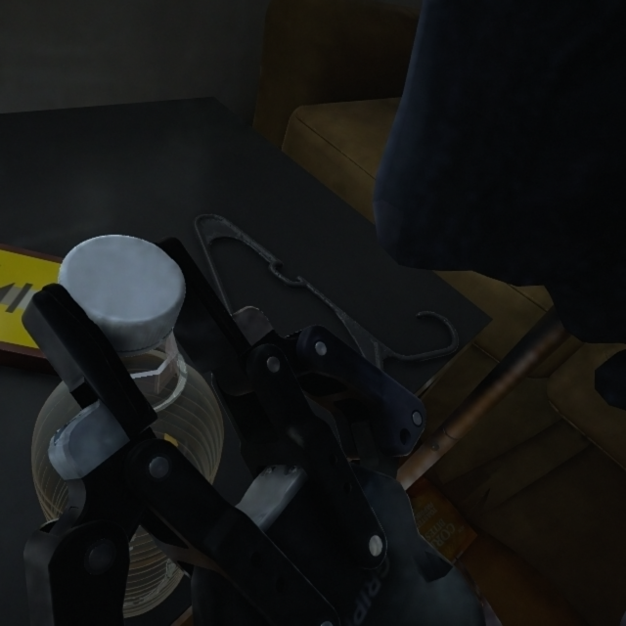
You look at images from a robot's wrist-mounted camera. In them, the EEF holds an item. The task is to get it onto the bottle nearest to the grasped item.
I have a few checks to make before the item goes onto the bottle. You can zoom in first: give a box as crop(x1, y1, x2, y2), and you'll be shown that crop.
crop(50, 230, 240, 420)
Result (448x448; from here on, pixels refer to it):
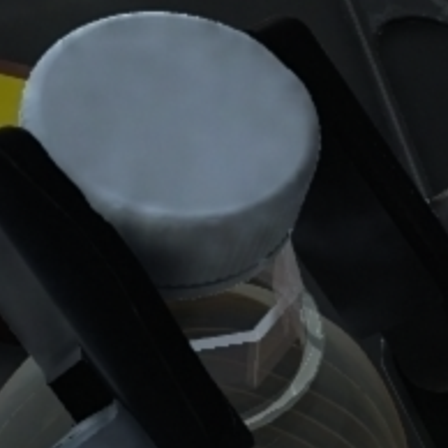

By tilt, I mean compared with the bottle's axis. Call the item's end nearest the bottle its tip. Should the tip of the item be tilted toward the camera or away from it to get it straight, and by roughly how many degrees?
Toward the camera, 8.3°

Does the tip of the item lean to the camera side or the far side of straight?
It leans to the far side, by 8.3°.

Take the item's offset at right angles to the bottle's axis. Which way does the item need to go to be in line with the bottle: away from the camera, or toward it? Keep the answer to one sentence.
It needs to go toward the camera.

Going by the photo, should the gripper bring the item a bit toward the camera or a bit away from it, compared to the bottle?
A bit toward the camera, 2.5 mm.

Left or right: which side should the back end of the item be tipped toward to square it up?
Left

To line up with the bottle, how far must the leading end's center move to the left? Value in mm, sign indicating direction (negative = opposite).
-4.0

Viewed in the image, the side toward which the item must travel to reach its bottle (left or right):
Right

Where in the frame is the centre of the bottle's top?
[203, 272]

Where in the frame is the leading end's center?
[165, 187]

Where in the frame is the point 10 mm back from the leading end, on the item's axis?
[176, 134]

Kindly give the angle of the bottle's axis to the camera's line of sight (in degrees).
38.1°

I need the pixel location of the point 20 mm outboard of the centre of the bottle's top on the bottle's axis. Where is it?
[205, 155]

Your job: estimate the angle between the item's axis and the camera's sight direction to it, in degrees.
34.5°

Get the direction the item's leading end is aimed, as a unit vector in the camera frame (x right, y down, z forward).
[-0.43, 0.55, 0.72]

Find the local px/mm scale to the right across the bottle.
9.0

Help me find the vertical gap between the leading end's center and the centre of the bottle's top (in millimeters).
12.1 mm

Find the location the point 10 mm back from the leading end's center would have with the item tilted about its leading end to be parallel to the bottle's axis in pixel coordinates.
[164, 123]

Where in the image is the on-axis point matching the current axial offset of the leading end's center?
[204, 204]

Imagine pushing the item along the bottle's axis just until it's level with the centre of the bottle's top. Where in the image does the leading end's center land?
[166, 256]
